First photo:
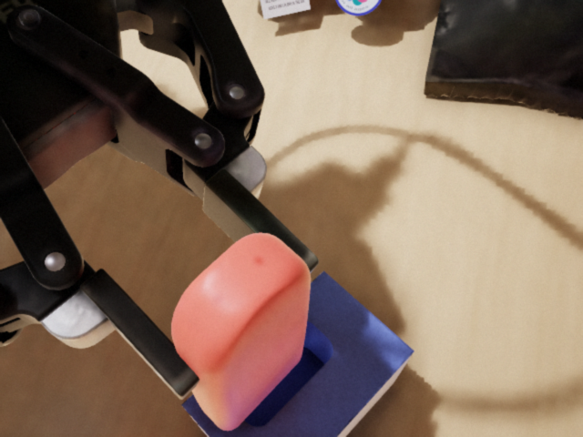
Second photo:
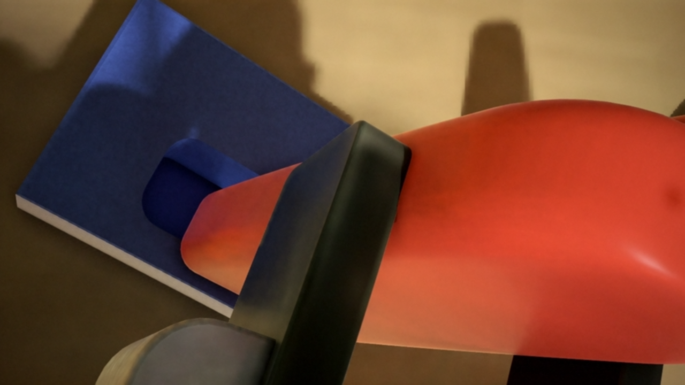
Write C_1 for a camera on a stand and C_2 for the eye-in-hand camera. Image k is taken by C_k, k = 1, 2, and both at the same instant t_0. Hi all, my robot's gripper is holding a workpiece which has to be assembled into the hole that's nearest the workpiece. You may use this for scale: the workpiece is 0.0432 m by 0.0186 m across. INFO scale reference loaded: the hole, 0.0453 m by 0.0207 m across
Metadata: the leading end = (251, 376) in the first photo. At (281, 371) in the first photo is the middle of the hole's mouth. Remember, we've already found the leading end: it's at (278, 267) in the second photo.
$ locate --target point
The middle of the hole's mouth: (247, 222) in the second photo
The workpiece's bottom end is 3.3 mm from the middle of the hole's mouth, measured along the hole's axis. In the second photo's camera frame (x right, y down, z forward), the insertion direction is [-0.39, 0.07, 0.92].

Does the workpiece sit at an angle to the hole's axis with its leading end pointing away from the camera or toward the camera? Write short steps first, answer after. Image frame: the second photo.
If it were straight, the workpiece would be seen about 18° from end-on
It's seen about 21° from end-on
Its rear end leans 21 - 18 = 3° away from the camera, so its leading end points toward the camera
Answer: toward
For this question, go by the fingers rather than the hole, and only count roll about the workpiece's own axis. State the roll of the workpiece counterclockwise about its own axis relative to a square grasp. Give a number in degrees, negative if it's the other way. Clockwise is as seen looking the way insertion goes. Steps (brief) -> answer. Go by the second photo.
Across its leading end, its midline runs from (260, 306) to (295, 229)
Square in the fingers, that would run from (260, 306) to (295, 229)
So it's rolled about 0°
Answer: 0
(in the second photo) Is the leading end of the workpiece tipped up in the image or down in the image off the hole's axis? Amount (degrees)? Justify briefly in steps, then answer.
Leading end at (278, 267)
50 mm back along its center line: (390, 256)
If it were straight, that would be at (377, 274)
The difference has a component of 18.5 px up in the image
At about 6.38 px/mm, that's 18.5 / 6.38 = 2.9 mm
Its rear end leans asin(2.9 / 50) = 3° that way, so its leading end points down in the image
Answer: 3° down
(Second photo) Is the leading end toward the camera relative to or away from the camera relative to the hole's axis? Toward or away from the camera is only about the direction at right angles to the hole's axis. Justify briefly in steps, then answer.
The second photo: leading end at (278, 267), hole at (247, 222)
The first photo: leading end at (251, 376), hole at (281, 371)
Let g be the gap along the axis, d the offset away from the second photo's camera, and s the offset downward in the second photo
s ≈ 9.9 mm
In the second photo it looks 5.6 mm out along the axis: 0.27 g + 0.96 d - 0.1 s = 5.6
In the first photo it looks -1.3 mm out along the axis: 0.25 g - 0.91 d + 0.33 s = -1.3
Solving: g = 3.3 mm, d = 5.9 mm
Answer: away
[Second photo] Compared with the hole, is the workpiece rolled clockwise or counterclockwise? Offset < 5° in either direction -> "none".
none
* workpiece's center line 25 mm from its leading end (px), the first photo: (250, 363)
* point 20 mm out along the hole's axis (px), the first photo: (280, 356)
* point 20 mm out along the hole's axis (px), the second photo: (275, 218)
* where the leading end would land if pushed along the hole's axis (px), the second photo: (273, 266)
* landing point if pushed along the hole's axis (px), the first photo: (252, 378)
